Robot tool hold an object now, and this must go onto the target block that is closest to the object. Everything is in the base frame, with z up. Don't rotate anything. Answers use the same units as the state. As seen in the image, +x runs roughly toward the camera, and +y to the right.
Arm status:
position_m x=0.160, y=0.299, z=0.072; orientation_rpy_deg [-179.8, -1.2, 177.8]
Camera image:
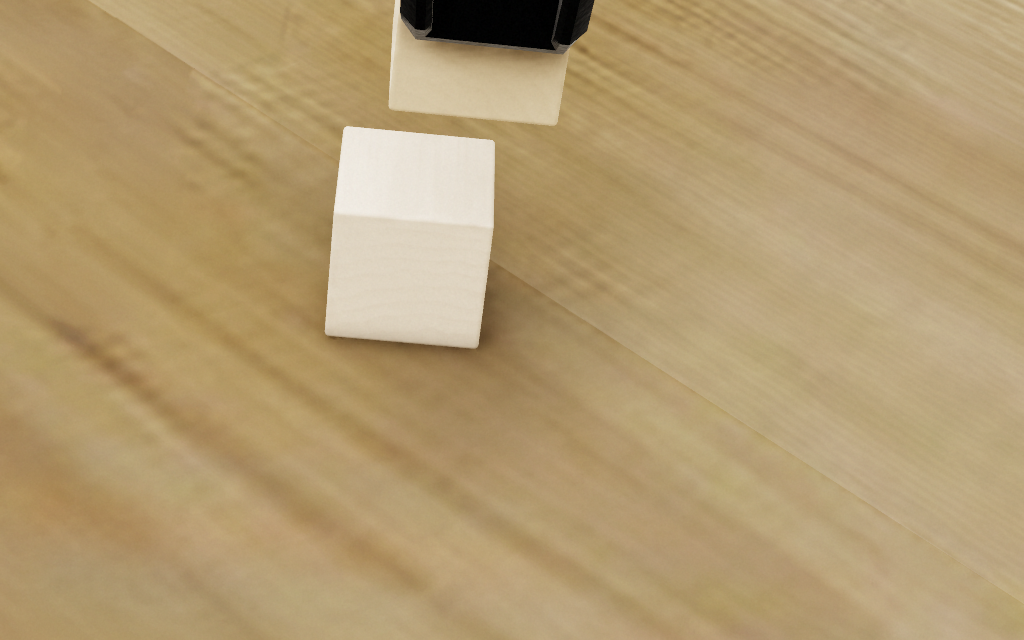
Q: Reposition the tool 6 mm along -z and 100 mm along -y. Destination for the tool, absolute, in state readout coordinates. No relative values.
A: x=0.160, y=0.199, z=0.066
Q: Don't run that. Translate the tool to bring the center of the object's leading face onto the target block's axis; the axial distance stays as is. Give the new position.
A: x=0.152, y=0.292, z=0.072
